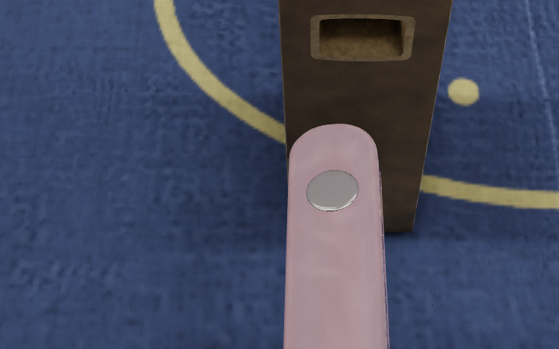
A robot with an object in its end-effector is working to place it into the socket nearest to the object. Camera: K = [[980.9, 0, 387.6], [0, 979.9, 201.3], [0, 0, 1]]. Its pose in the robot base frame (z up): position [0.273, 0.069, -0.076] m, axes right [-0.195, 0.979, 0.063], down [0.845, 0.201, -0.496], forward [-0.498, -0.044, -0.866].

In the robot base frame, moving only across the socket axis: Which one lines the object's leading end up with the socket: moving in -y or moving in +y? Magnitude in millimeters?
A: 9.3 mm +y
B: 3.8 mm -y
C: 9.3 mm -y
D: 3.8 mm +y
D
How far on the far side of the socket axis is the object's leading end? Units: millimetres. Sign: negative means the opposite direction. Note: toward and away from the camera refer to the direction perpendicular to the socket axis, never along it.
-0.5
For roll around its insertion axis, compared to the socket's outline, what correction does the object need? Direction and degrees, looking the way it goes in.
Clockwise 8°
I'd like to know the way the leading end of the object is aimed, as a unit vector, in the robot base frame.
[-0.96, -0.23, -0.14]
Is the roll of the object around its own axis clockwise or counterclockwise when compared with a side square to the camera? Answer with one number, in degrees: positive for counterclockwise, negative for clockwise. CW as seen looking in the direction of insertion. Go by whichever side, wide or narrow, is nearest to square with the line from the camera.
7
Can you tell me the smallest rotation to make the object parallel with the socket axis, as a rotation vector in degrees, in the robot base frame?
[-2, 8, 0]
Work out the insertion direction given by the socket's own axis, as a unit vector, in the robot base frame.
[-0.97, -0.23, 0.00]
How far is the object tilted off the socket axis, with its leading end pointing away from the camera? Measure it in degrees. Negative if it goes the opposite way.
8
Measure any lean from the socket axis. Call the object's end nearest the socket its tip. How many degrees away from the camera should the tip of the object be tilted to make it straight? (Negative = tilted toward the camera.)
-8°
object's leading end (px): (335,140)
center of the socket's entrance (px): (362,38)
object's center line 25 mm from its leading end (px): (337,300)
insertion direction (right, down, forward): [-0.04, -0.87, 0.49]
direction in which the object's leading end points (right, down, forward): [-0.04, -0.79, 0.61]
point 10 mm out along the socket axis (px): (363,95)
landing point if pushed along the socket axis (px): (334,36)
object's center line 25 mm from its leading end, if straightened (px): (337,313)
